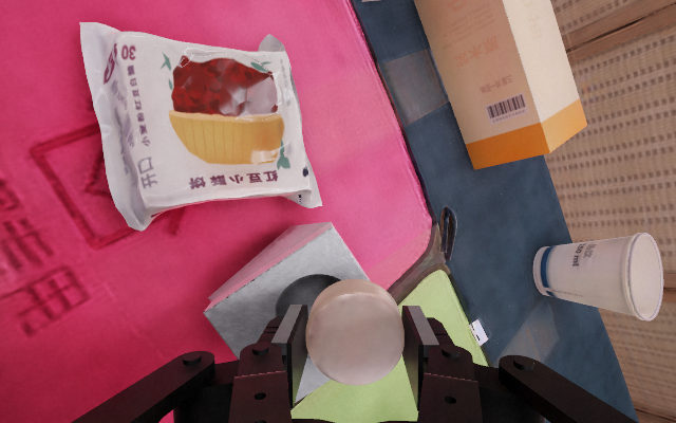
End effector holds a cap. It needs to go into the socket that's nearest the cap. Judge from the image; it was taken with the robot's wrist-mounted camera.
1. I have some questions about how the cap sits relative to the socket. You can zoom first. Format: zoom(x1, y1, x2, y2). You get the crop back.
zoom(260, 183, 500, 423)
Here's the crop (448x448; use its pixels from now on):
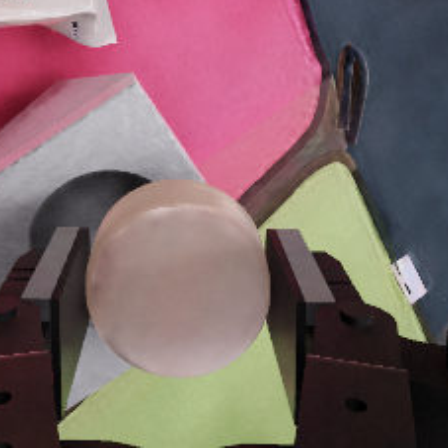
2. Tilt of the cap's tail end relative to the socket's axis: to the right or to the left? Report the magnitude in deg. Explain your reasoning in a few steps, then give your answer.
Leading end at (177, 261)
10 mm back along its center line: (177, 280)
If it were straight, that would be at (183, 280)
The difference has a component of 5.8 px to the left
At about 4.53 px/mm, that's 5.8 / 4.53 = 1.3 mm
Its tail end leans asin(1.3 / 10) = 7° that way, so its leading end points to the right
Answer: left, 7°
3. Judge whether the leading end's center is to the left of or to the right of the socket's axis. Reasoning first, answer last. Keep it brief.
Leading end at (177, 261), socket at (108, 250)
Gap along the axis ≈ 14.3 mm
Pushed straight in, it lands at (171, 239)
Its miss has a component of 63.5 px to the right
Scale that way ≈ 3.92 px/mm
Offset = 63.5 / 3.92 = 16.2 mm
Answer: right
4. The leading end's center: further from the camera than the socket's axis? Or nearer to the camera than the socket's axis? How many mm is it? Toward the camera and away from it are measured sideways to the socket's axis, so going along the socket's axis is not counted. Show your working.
Leading end at (177, 261), socket at (108, 250)
Gap along the axis ≈ 14.3 mm
Pushed straight in, it lands at (171, 239)
Its miss has a component of 0.3 px nearer to the camera
Scale that way ≈ 3.76 px/mm
Offset = 0.3 / 3.76 = 0.1 mm
Answer: nearer, 0.1 mm
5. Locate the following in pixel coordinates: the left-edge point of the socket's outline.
(27, 264)
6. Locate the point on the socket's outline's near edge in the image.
(95, 171)
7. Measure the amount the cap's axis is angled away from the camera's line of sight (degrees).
24°
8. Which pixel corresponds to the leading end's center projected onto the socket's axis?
(109, 274)
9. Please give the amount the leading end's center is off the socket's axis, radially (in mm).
16.2 mm
